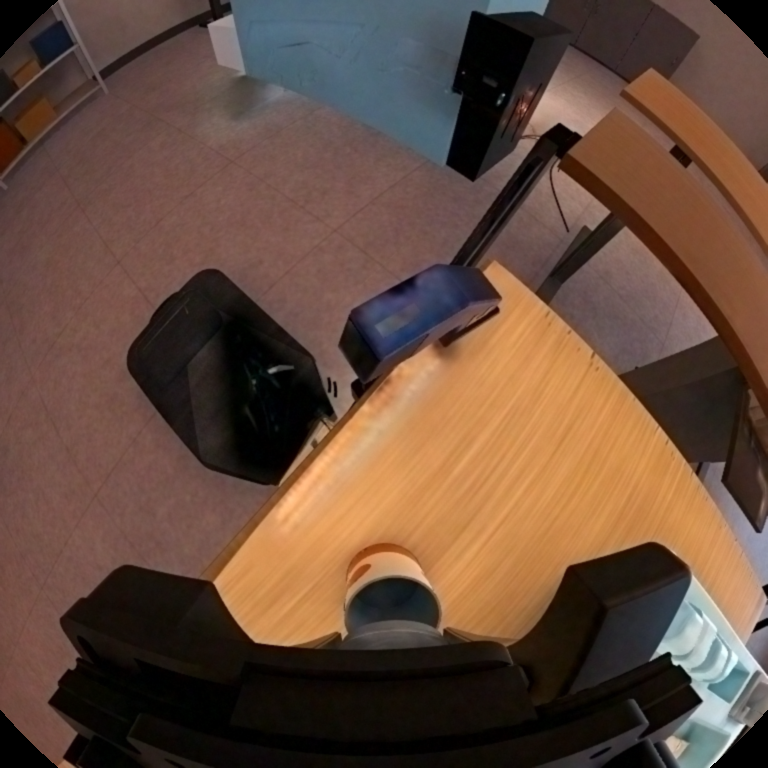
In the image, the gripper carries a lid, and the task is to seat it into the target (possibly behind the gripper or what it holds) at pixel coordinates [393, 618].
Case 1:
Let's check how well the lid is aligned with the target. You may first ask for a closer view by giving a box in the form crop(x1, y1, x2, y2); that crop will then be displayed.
crop(290, 550, 470, 730)
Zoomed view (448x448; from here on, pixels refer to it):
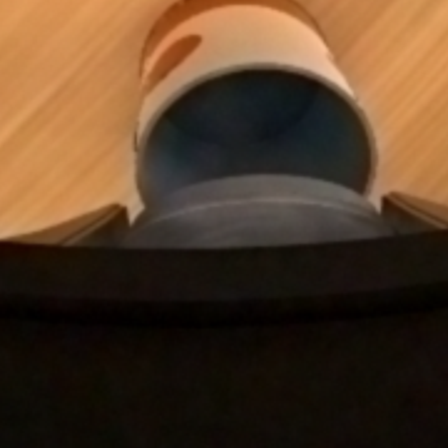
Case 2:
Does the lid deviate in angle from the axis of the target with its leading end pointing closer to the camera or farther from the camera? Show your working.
Leading end at [256, 241]
10 mm back along its center line: [258, 291]
If it were straight, that would be at [262, 272]
The difference has a component of 21.3 px farther from the camera
At about 4.85 px/mm, that's 21.3 / 4.85 = 4.4 mm
Its rear end leans asin(4.4 / 10) = 26° that way, so its leading end points closer to the camera
Answer: closer
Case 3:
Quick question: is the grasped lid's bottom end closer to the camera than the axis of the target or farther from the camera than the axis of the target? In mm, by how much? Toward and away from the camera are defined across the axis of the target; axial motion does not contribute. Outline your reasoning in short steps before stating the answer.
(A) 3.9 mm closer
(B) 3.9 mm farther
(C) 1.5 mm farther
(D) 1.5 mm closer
Leading end at [256, 241], target at [257, 169]
Gap along the axis ≈ 19.5 mm
Pushed straight in, it lands at [246, 189]
Its miss has a component of 17.6 px farther from the camera
Scale that way ≈ 4.51 px/mm
Offset = 17.6 / 4.51 = 3.9 mm
Answer: B
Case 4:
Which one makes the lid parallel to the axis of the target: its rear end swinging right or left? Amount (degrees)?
right, 7°
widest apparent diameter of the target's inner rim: 230 px
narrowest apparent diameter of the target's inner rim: 190 px
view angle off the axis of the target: 27°
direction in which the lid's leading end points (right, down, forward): [-0.02, -0.26, 0.97]
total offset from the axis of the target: 4.8 mm
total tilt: 27°
